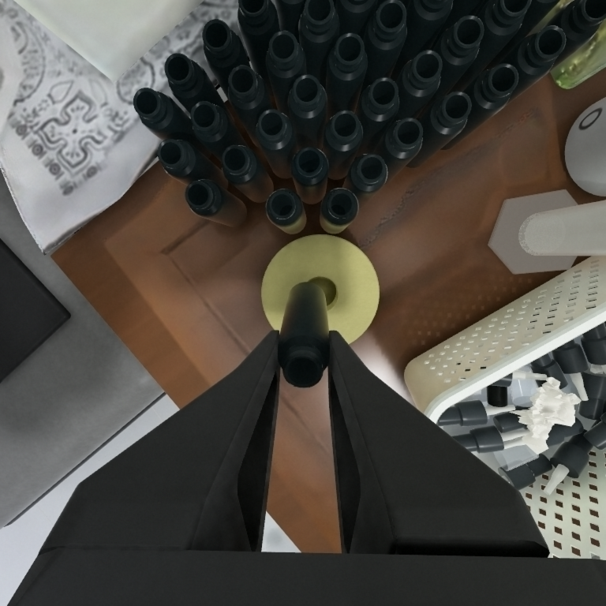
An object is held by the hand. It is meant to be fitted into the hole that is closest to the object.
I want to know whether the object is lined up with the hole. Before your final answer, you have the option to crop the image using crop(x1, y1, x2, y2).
crop(230, 240, 390, 400)
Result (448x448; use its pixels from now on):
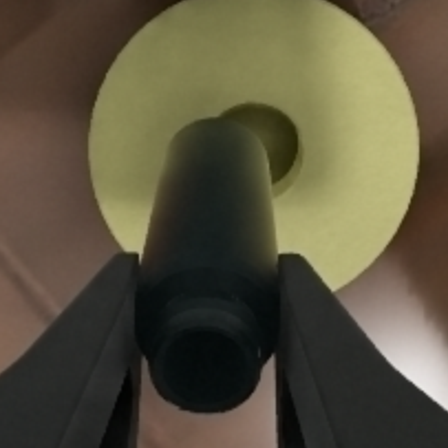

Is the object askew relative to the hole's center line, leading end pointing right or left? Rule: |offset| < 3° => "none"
none

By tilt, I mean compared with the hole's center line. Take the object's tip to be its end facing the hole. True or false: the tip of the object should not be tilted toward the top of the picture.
True

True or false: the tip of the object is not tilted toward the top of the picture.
False

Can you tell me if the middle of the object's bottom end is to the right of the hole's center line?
no

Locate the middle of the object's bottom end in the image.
(215, 166)

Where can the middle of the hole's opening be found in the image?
(252, 153)

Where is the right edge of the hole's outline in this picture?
(303, 153)

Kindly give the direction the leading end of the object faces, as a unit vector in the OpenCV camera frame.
[0.03, -0.36, 0.93]

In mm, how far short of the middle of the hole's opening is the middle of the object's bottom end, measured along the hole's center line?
Can't tell exactly from nearly end-on: about 17 to 36 mm. A side view would settle it.

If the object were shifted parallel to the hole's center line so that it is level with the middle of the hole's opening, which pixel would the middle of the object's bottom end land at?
(219, 147)

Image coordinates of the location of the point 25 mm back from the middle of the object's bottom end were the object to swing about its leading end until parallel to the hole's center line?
(210, 189)
